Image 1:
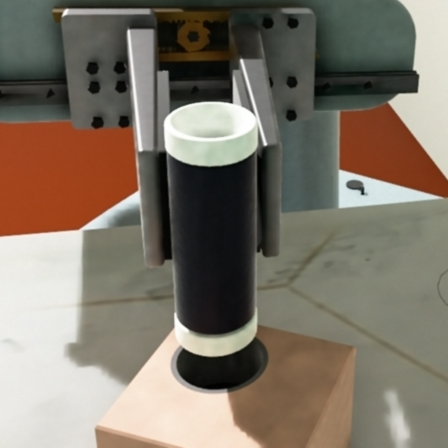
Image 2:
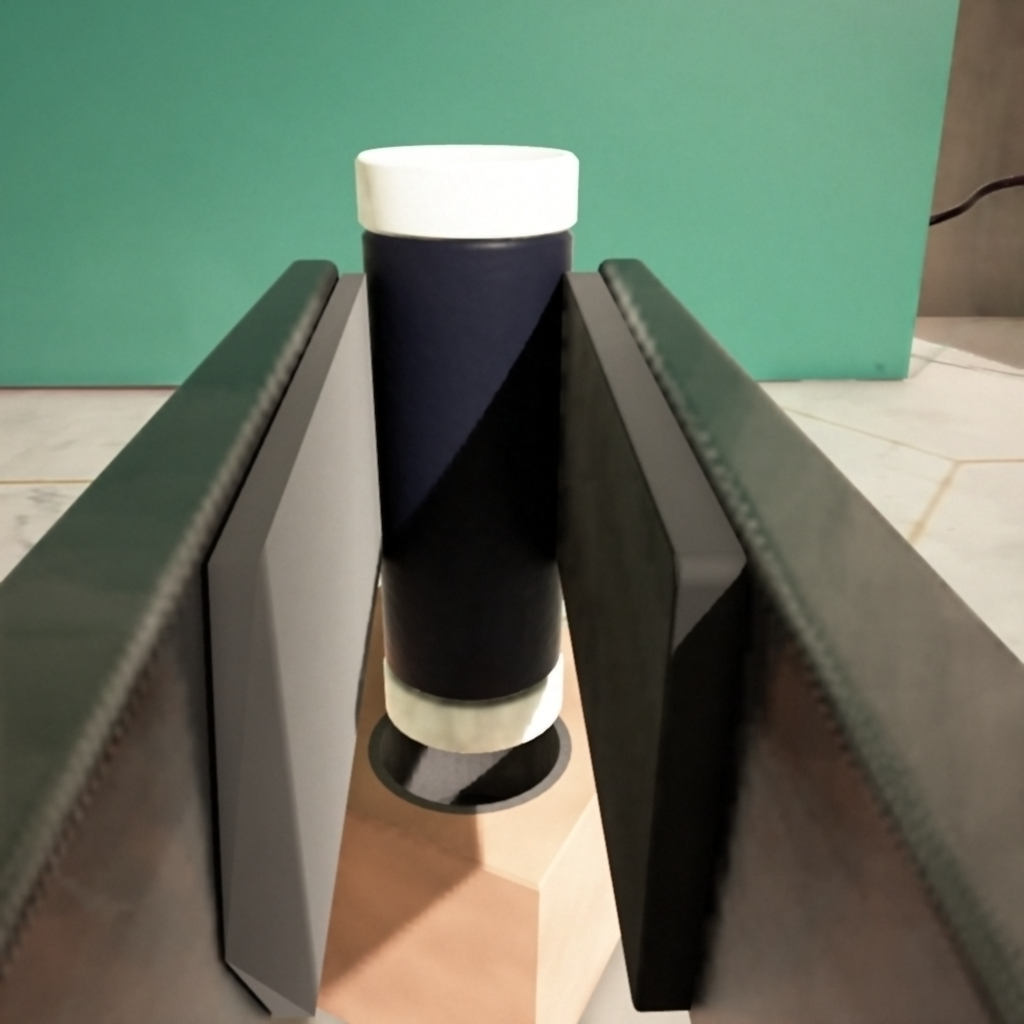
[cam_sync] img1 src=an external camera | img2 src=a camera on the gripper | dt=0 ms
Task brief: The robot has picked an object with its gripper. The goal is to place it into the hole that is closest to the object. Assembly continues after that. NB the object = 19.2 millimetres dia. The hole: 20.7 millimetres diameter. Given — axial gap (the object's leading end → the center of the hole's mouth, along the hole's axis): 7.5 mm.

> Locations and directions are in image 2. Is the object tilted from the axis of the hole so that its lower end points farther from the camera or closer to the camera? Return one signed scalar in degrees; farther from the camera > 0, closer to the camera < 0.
-1

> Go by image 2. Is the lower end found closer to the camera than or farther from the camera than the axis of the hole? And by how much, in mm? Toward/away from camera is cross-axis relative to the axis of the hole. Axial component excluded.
2.1 mm closer
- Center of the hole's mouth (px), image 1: (219,359)
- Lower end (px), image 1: (216,330)
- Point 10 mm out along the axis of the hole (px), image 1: (218,327)
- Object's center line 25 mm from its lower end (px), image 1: (214,245)
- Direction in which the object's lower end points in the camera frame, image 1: [-0.08, 0.88, 0.46]
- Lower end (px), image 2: (474,700)
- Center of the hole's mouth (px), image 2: (470,742)
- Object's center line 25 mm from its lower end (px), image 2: (471,492)
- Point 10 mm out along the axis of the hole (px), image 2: (469,670)
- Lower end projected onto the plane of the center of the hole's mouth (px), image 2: (474,754)
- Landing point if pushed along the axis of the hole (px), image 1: (217,354)

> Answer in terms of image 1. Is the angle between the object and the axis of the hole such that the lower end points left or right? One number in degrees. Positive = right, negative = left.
0
